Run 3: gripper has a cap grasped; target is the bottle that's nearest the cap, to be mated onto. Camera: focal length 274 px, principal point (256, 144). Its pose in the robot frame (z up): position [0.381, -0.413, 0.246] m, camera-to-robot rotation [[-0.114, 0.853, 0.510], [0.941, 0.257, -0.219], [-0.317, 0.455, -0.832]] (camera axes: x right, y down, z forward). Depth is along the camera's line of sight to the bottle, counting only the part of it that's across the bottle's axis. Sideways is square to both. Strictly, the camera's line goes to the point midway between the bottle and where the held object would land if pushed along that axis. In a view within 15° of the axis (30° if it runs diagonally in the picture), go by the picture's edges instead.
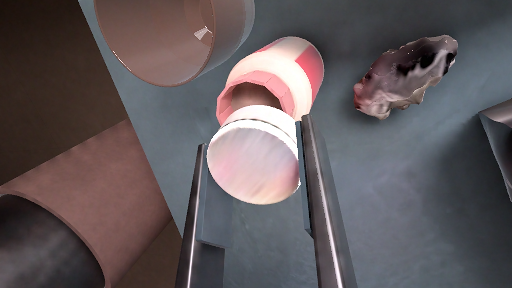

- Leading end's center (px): (262, 144)
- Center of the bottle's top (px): (250, 116)
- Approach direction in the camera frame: [0.32, -0.46, 0.83]
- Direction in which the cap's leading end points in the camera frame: [0.23, -0.52, 0.82]
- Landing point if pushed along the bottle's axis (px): (264, 141)
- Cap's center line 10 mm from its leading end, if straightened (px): (255, 155)
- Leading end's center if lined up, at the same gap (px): (248, 118)
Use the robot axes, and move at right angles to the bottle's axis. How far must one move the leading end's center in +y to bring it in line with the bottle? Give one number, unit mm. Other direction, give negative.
-8.3
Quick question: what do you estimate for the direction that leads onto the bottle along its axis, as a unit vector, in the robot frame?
[0.00, 0.00, -1.00]
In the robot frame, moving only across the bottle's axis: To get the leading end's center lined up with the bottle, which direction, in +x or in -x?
-x
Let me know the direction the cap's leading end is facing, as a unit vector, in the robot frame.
[-0.05, -0.09, -0.99]
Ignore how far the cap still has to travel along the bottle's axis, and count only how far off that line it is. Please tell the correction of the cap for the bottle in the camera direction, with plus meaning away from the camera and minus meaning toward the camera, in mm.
-6.6 mm
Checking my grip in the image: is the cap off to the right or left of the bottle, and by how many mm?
Right, 12.4 mm
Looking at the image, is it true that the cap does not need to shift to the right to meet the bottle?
Yes
